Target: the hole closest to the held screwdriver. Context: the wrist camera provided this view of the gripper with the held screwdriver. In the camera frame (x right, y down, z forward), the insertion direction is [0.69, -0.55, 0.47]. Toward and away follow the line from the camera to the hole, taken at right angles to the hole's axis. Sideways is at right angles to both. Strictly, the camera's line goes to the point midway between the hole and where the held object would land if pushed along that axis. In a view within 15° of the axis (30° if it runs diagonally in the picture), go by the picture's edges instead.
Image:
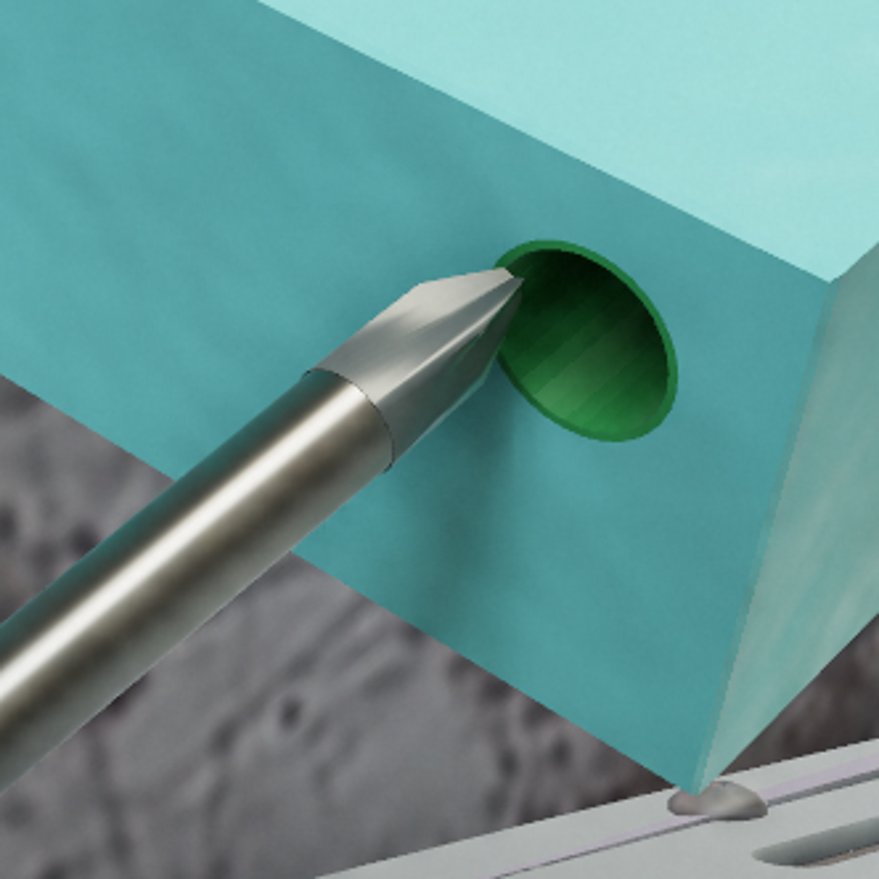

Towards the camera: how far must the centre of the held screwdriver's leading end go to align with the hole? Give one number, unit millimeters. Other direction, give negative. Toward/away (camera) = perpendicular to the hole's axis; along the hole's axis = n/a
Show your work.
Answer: Leading end at (513, 282), hole at (578, 342)
Gap along the axis ≈ 0.6 mm
Pushed straight in, it lands at (521, 276)
Its miss has a component of 1.0 px away from the camera
Scale that way ≈ 14.33 px/mm
Offset = 1.0 / 14.33 = 0.1 mm
=> 0.1
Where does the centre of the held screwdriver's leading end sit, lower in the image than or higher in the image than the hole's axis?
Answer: Higher
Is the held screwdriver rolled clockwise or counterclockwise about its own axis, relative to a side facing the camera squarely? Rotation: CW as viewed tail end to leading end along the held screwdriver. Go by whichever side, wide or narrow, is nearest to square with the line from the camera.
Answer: Counterclockwise
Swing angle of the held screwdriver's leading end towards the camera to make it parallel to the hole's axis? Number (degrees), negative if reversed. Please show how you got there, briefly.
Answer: Leading end at (513, 282)
30 mm back along its center line: (73, 648)
If it were straight, that would be at (102, 618)
The difference has a component of 46.2 px away from the camera
At about 11.72 px/mm, that's 46.2 / 11.72 = 3.9 mm
Its tail end leans asin(3.9 / 30) = 7° that way, so its leading end points towards the camera
=> -7
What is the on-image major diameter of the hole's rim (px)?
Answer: 209
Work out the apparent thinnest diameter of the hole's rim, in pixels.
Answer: 145
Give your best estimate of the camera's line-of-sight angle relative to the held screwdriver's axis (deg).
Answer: 55
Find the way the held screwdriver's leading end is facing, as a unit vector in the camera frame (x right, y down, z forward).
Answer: [0.73, -0.59, 0.35]
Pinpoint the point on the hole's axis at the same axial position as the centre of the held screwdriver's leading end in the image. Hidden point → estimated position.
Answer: (570, 349)
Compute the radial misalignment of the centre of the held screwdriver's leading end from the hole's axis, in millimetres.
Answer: 4.2
